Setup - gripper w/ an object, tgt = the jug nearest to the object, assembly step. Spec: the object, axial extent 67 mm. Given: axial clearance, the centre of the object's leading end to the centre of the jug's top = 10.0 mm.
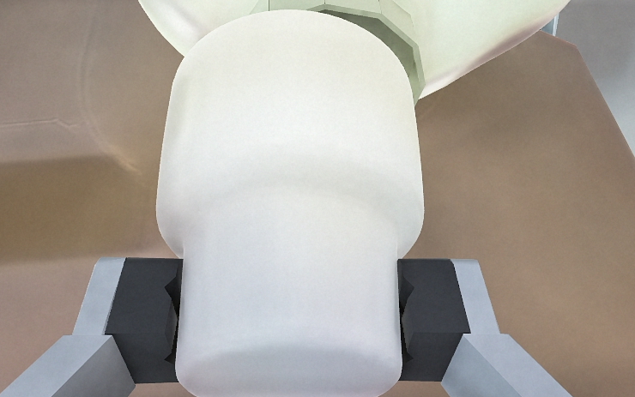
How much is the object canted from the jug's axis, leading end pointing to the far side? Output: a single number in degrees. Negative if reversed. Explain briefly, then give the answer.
Leading end at [293, 109]
50 mm back along its center line: [290, 294]
If it were straight, that would be at [299, 294]
The difference has a component of 0.7 px to the near side
At about 2.36 px/mm, that's 0.7 / 2.36 = 0.3 mm
Its rear end leans asin(0.3 / 50) = 0° that way
So: 0
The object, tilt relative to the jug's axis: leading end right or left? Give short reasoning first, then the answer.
Leading end at [293, 109]
50 mm back along its center line: [290, 294]
If it were straight, that would be at [299, 294]
The difference has a component of 9.2 px left
At about 5.23 px/mm, that's 9.2 / 5.23 = 1.8 mm
Its rear end leans asin(1.8 / 50) = 2° that way, so its leading end points right
So: right
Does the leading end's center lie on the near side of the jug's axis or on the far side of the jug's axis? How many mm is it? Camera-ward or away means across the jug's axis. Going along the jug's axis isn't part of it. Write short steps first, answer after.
Leading end at [293, 109], jug at [327, 91]
Gap along the axis ≈ 10.0 mm
Pushed straight on, it lands at [292, 82]
Its miss has a component of 11.2 px to the near side
Scale that way ≈ 2.94 px/mm
Offset = 11.2 / 2.94 = 3.8 mm
So: 3.8 mm to the near side
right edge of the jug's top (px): [425, 84]
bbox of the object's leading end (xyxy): [173, 6, 411, 182]
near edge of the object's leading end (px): [282, 5]
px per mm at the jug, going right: 3.8
